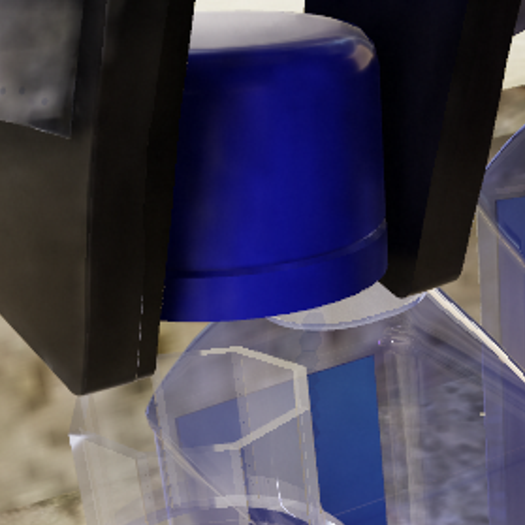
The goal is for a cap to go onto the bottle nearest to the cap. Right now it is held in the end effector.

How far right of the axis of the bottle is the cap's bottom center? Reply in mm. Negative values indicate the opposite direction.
5
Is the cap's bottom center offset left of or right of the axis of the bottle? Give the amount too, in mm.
right, 5 mm
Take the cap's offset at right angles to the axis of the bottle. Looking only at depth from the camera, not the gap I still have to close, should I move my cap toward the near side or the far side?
Toward the far side.
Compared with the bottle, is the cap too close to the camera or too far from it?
Too close
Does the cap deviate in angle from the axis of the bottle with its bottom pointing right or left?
left
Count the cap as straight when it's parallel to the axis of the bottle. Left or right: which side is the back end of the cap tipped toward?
Right
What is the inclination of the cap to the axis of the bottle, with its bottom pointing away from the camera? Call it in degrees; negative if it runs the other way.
-4
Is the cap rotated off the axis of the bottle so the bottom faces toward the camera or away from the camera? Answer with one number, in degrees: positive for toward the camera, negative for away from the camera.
4
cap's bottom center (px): [224, 268]
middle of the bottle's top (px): [191, 398]
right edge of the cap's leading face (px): [385, 256]
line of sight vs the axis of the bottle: 64 degrees
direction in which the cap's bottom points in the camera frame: [0.02, 0.91, 0.41]
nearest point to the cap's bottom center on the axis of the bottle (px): [170, 258]
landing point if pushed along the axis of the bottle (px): [243, 411]
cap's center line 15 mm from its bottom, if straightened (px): [204, 115]
